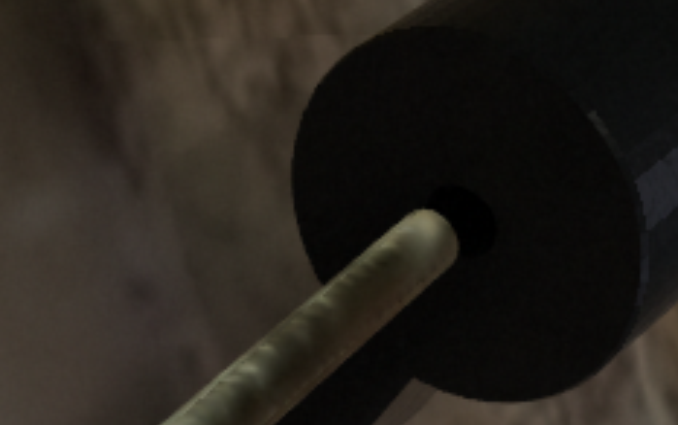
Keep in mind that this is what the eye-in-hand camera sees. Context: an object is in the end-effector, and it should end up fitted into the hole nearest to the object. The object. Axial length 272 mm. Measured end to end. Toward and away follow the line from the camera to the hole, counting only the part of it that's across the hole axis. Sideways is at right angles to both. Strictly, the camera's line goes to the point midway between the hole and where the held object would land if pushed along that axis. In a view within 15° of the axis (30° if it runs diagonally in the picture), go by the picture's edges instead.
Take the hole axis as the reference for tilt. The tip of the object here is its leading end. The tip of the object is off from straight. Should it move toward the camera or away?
away

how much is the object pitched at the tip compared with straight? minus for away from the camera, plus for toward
+4°

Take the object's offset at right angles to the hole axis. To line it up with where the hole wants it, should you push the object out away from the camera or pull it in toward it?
Push out

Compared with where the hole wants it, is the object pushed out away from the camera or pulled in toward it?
Pulled in
